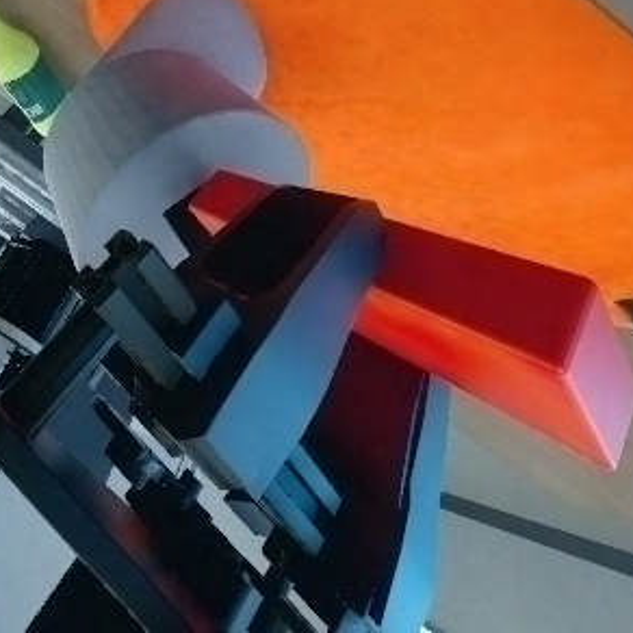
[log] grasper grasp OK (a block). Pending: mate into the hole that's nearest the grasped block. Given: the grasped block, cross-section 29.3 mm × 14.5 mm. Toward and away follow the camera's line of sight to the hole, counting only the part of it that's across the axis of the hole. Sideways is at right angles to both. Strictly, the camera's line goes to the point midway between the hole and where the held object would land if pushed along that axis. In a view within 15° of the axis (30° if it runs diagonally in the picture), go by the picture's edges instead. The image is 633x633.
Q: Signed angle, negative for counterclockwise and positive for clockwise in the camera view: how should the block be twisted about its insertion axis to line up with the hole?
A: 5°

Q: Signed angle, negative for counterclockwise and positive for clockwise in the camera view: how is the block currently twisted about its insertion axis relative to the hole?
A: -5°

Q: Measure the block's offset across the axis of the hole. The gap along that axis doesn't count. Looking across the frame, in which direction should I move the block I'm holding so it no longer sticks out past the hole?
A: To the left.

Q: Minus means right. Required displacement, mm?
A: 7 mm

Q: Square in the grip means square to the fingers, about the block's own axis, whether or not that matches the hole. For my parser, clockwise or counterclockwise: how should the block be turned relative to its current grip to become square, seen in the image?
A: clockwise

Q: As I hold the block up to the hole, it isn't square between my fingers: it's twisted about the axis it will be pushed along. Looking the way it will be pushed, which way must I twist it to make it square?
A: Clockwise

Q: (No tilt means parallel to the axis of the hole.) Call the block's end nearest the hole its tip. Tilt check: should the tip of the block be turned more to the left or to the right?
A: right

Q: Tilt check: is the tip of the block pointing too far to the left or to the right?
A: left

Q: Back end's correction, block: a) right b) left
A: b

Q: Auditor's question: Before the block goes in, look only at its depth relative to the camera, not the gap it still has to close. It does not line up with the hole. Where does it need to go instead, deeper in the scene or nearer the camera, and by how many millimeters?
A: Deeper in the scene, 8 mm

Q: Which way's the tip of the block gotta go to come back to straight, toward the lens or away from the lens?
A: Toward
